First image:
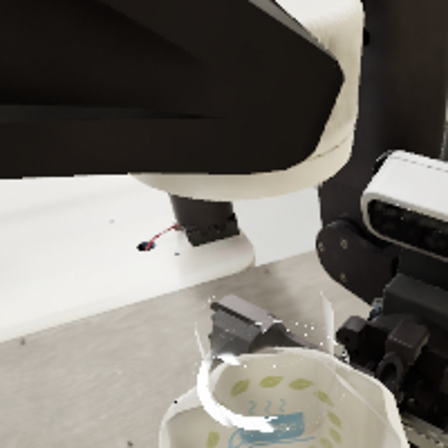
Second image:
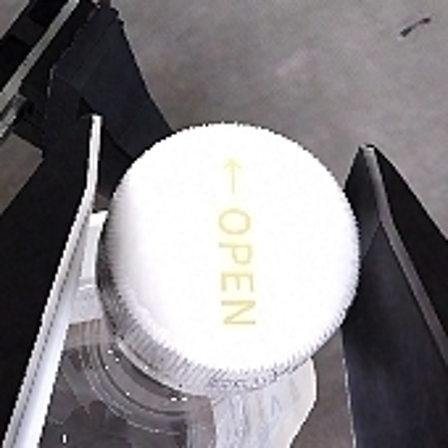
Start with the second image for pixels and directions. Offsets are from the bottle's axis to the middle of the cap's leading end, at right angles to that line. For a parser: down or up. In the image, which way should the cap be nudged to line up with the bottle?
up

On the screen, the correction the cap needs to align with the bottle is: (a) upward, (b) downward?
(a) upward

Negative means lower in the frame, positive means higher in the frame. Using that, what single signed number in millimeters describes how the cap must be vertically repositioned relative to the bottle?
+0.7 mm

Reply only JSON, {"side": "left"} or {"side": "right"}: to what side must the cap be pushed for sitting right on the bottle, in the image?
{"side": "right"}

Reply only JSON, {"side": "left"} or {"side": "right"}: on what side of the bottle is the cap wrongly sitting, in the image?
{"side": "left"}

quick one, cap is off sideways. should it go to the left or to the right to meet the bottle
to the right

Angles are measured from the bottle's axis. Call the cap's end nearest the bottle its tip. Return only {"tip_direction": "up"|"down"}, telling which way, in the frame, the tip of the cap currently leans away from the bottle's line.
{"tip_direction": "down"}

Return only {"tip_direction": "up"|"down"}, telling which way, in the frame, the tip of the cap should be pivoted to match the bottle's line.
{"tip_direction": "up"}

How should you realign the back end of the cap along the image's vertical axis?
Tilt it down
